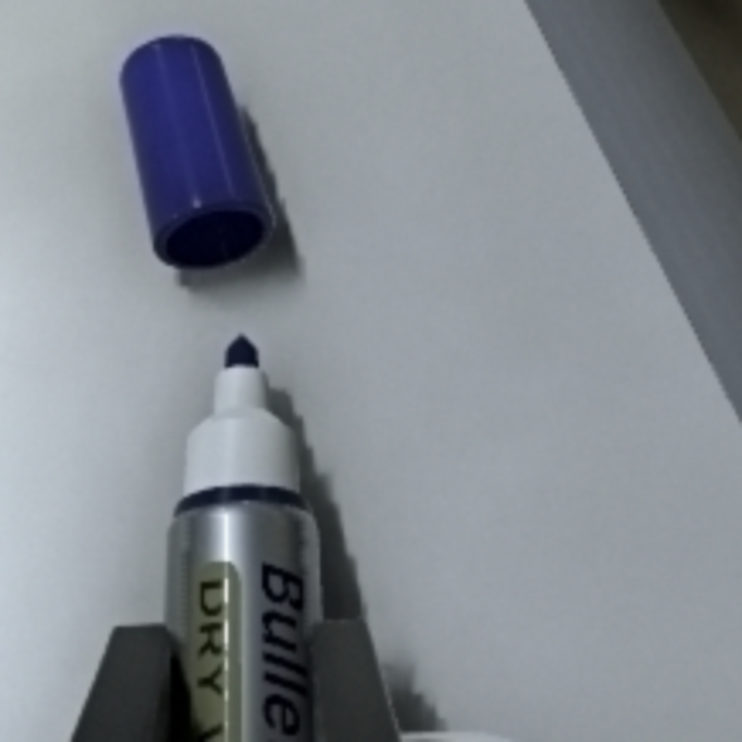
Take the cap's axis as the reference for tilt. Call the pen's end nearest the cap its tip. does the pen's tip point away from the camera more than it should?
yes
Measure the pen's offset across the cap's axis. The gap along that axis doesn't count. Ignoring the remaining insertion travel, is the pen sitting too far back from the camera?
No.
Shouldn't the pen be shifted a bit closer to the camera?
No
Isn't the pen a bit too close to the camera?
Yes
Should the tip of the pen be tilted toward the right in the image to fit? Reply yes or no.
no
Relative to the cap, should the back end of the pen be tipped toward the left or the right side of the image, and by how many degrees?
Toward the right side, 13 degrees
